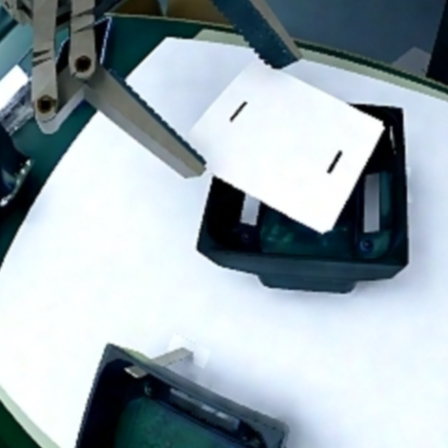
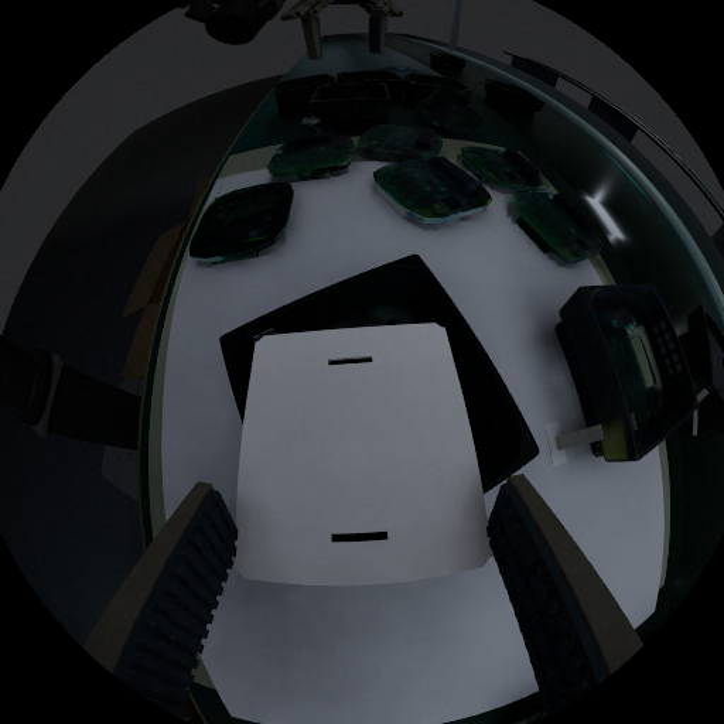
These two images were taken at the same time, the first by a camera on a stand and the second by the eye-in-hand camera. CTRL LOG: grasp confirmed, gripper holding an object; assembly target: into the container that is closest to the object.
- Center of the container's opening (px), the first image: [308, 168]
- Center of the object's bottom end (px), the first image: [285, 136]
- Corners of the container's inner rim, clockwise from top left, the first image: [238, 102], [399, 109], [404, 261], [199, 246]
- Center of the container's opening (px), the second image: [372, 396]
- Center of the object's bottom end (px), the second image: [354, 441]
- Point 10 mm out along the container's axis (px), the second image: [372, 388]
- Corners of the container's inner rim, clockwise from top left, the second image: [223, 339], [415, 257], [535, 451], [312, 569]
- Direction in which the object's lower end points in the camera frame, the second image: [0.04, 0.55, 0.84]
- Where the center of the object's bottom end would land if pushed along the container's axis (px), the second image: [356, 443]
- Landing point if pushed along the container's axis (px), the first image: [287, 148]

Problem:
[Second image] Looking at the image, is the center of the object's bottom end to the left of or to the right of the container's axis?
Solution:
Left

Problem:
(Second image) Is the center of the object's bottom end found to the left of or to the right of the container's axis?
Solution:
Left

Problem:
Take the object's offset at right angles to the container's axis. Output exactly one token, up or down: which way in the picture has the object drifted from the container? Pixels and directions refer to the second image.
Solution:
down

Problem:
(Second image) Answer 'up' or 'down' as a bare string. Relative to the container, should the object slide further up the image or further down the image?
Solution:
up

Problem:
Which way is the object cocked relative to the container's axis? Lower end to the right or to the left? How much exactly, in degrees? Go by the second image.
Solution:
Right, 1 deg

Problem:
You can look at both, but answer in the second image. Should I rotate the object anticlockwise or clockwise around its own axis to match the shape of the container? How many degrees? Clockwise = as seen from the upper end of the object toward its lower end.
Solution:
Anticlockwise, 22 deg

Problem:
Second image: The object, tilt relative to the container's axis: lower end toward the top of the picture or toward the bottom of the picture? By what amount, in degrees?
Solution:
Down, 13 deg
